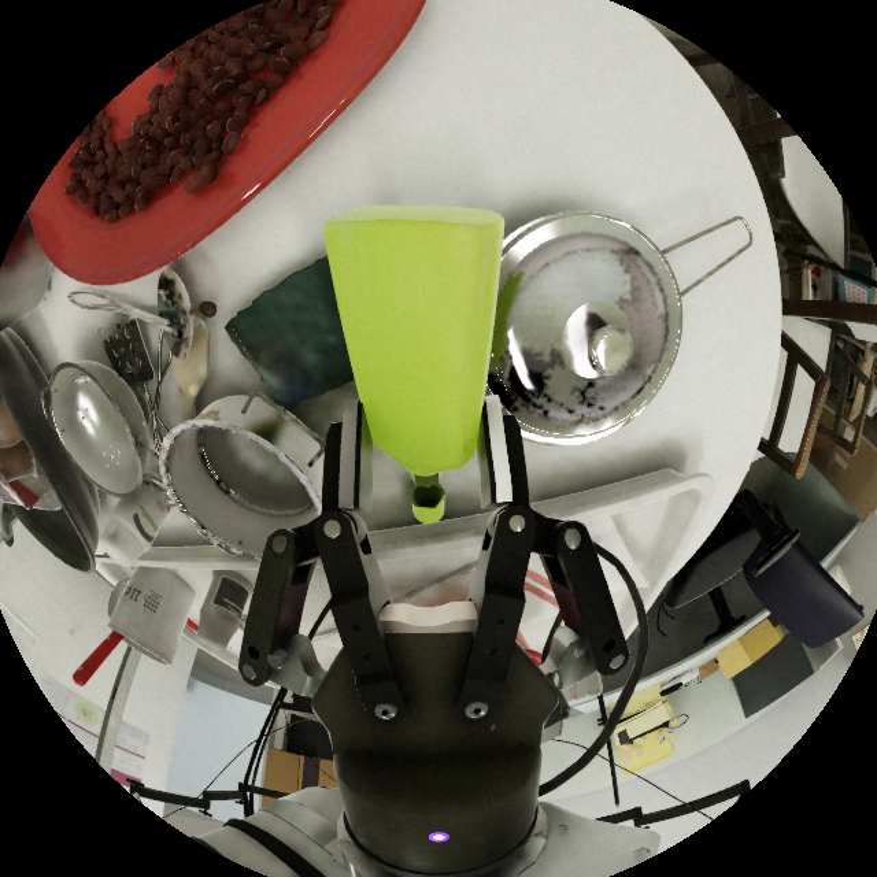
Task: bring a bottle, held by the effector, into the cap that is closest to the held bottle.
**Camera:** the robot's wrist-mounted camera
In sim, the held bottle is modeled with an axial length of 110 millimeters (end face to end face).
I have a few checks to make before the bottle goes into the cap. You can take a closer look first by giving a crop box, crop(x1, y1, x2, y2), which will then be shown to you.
crop(370, 380, 550, 560)
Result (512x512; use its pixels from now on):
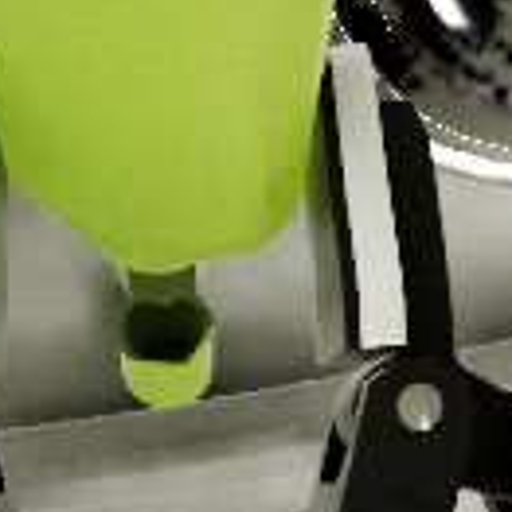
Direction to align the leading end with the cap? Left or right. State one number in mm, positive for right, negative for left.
-0.4
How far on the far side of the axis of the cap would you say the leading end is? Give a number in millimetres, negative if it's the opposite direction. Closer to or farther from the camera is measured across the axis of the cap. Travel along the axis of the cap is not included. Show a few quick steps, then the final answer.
Leading end at (160, 267), cap at (163, 327)
Gap along the axis ≈ 29.9 mm
Pushed straight in, it lands at (169, 364)
Its miss has a component of 37.9 px towards the camera
Scale that way ≈ 4.37 px/mm
Offset = 37.9 / 4.37 = 8.7 mm
Answer: -8.7
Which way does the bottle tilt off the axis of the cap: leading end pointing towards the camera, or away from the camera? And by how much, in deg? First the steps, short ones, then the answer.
Leading end at (160, 267)
50 mm back along its center line: (144, 45)
If it were straight, that would be at (136, 18)
The difference has a component of 26.6 px towards the camera
At about 4.97 px/mm, that's 26.6 / 4.97 = 5.4 mm
Its rear end leans asin(5.4 / 50) = 6° that way, so its leading end points away from the camera
Answer: away, 6°
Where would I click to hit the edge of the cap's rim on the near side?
(167, 362)
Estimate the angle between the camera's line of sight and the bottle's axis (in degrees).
32°
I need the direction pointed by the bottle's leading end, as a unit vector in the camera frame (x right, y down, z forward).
[0.01, 0.62, 0.79]
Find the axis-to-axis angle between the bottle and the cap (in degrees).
6°
